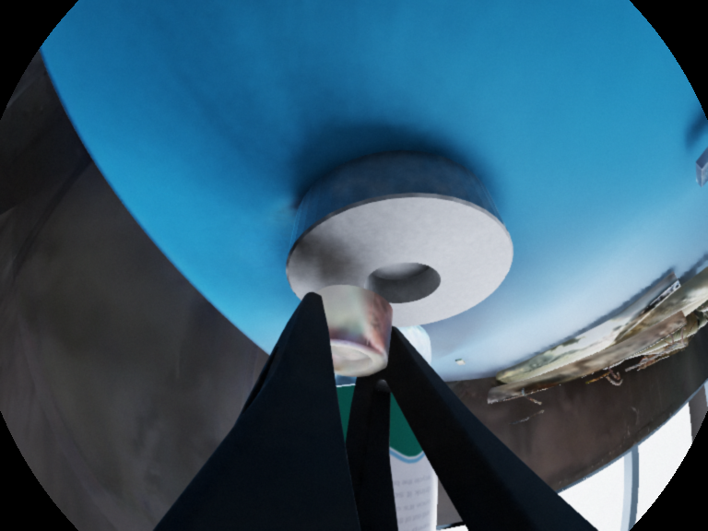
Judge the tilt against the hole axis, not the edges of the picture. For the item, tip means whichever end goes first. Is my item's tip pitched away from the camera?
Yes.
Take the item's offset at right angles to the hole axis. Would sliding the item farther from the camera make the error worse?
No
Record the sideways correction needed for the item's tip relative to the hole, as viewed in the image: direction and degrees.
Left, 8°
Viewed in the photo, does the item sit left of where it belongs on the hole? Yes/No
Yes
